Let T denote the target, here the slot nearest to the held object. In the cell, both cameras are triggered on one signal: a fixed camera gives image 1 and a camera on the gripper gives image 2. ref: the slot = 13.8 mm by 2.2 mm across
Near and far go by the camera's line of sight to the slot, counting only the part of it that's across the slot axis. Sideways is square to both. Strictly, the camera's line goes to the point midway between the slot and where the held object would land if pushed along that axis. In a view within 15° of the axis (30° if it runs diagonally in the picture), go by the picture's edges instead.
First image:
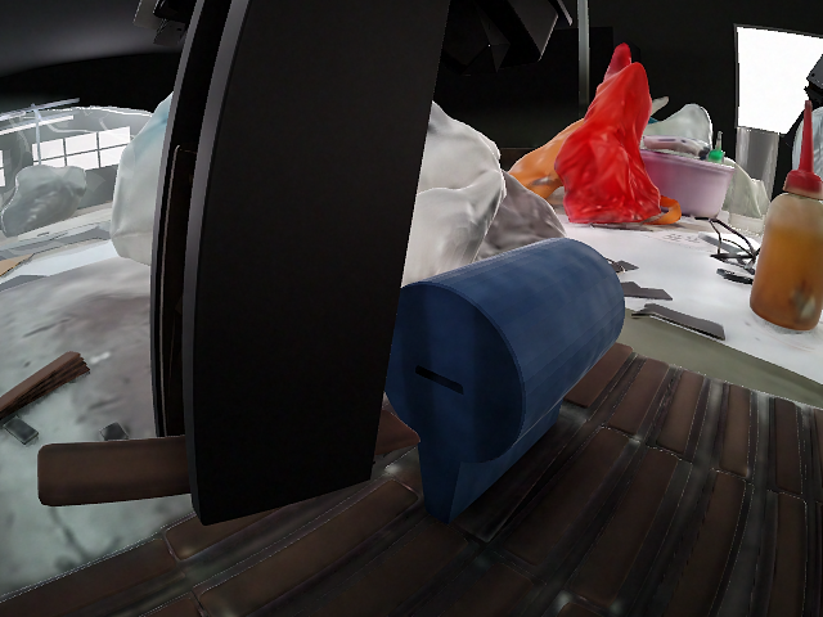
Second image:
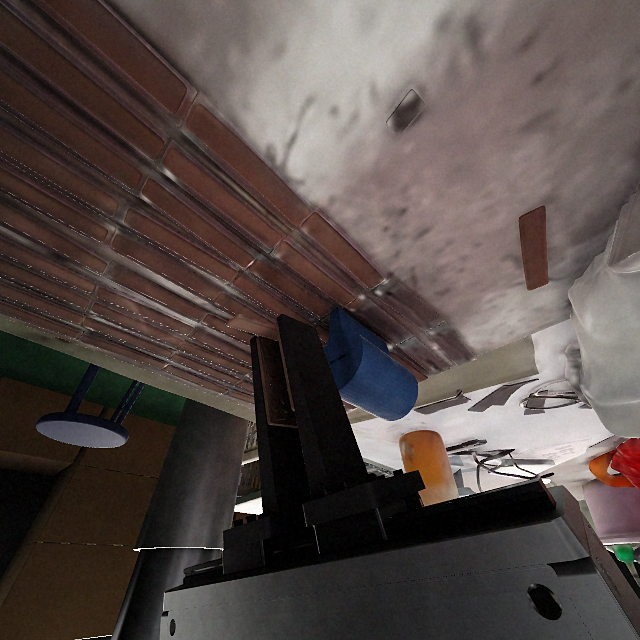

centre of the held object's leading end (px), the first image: (403, 423)
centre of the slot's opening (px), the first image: (438, 379)
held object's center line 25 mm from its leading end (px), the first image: (291, 444)
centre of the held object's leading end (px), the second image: (321, 347)
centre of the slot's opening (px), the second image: (337, 359)
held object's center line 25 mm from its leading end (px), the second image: (293, 338)
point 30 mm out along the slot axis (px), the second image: (301, 338)
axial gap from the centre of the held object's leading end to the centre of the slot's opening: 12 mm
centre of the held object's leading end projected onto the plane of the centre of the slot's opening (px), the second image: (334, 355)
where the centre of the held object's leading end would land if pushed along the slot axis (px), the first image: (444, 398)
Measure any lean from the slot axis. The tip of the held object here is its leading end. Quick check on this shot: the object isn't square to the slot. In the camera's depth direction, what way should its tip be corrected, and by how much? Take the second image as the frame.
Toward the camera, 15°
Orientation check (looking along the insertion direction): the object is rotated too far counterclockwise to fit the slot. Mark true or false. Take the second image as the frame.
False
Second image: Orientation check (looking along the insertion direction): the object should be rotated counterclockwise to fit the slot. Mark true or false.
True
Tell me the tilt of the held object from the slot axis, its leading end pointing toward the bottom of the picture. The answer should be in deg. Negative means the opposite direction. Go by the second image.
-9
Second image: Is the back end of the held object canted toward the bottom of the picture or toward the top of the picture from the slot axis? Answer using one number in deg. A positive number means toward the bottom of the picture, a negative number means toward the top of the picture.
+9
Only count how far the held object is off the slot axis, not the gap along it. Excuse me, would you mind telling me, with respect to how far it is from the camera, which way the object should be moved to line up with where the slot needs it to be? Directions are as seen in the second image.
Nearer the camera
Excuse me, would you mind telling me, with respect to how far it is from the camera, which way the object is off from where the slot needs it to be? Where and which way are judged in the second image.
Too far from the camera
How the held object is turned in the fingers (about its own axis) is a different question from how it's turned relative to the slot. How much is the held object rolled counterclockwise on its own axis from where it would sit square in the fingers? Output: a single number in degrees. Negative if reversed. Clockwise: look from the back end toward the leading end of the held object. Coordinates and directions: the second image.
-9
